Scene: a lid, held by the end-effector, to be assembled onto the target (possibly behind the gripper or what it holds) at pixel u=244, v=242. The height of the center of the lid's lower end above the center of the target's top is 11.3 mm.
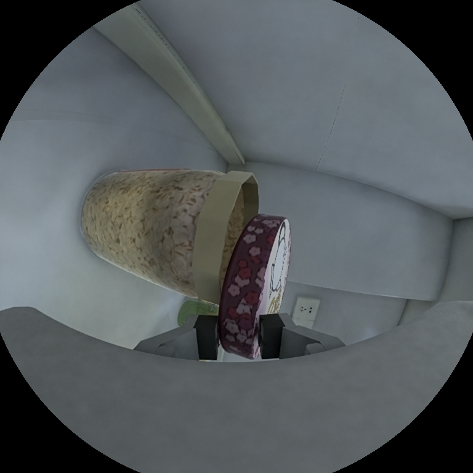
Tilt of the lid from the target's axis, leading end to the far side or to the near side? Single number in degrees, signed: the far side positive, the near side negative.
10.3

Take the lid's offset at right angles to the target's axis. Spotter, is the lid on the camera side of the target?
No

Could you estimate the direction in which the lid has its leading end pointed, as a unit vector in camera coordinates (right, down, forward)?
[-0.90, -0.12, 0.41]

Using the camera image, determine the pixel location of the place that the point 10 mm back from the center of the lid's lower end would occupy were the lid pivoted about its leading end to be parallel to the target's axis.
(266, 288)

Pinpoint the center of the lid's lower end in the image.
(253, 285)

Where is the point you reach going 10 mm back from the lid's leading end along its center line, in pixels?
(266, 287)

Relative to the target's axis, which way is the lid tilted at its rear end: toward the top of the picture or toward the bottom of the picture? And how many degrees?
1.4° up

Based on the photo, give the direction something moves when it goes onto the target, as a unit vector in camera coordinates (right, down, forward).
[-0.95, -0.18, 0.25]

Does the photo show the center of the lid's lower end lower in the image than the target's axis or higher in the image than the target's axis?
Lower

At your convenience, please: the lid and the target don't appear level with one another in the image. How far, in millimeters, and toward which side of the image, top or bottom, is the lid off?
Toward the bottom, 28 mm

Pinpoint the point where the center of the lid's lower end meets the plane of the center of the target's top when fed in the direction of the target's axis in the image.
(238, 281)

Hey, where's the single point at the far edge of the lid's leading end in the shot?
(268, 282)
